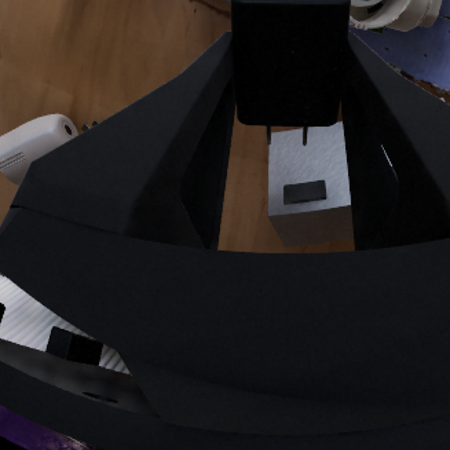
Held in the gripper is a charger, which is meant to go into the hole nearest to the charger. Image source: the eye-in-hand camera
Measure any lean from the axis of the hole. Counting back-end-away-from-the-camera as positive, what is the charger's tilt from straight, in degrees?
3 degrees
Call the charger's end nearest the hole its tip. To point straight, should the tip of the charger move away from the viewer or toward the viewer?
away
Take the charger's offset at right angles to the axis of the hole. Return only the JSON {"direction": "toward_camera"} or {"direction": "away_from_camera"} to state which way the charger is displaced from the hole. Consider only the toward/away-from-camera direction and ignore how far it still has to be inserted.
{"direction": "away_from_camera"}
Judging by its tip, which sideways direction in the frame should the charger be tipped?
Right
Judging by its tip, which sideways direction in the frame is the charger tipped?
Left
